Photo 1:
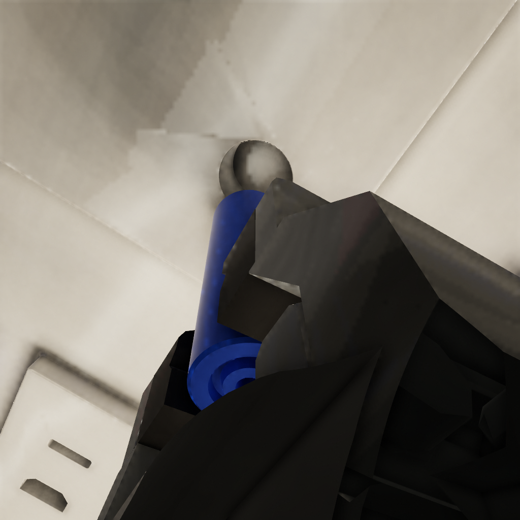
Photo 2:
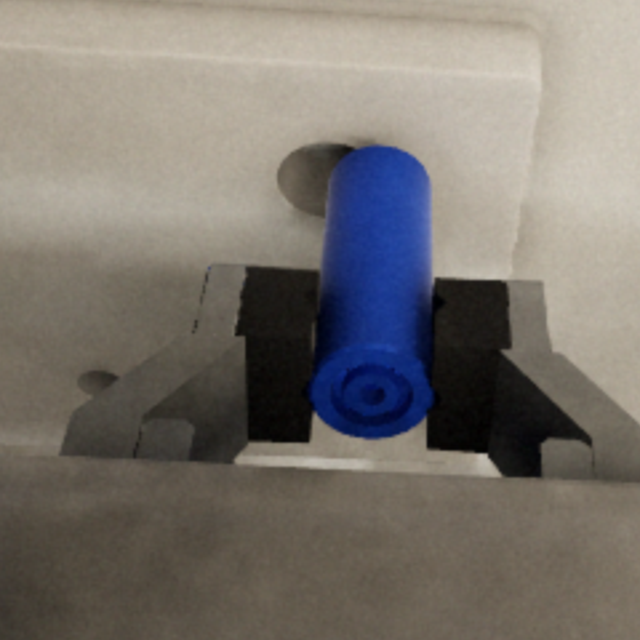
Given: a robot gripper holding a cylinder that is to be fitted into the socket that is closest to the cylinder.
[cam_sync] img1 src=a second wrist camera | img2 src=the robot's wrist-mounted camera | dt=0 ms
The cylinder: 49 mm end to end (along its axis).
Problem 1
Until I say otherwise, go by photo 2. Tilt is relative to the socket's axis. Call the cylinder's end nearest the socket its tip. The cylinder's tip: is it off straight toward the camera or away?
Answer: Away, by 13°.
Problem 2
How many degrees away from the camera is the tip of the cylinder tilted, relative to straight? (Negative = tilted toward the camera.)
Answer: 13°
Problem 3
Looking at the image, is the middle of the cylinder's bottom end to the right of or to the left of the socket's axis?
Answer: Right
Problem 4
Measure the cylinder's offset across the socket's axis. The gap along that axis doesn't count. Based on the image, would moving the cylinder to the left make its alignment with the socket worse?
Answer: No
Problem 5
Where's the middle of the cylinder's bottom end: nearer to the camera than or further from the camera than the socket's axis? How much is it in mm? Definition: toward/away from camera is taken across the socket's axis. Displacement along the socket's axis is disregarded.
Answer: Nearer, 4.2 mm
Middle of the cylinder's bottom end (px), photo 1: [248, 222]
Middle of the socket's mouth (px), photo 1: [255, 178]
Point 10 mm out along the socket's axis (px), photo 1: [246, 189]
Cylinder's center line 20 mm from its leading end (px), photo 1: [248, 269]
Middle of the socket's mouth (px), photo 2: [330, 182]
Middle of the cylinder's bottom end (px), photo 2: [380, 188]
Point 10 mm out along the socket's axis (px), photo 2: [326, 227]
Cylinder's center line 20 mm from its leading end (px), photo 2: [376, 262]
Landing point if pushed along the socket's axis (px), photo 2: [381, 166]
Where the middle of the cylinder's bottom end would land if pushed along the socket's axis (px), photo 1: [252, 216]
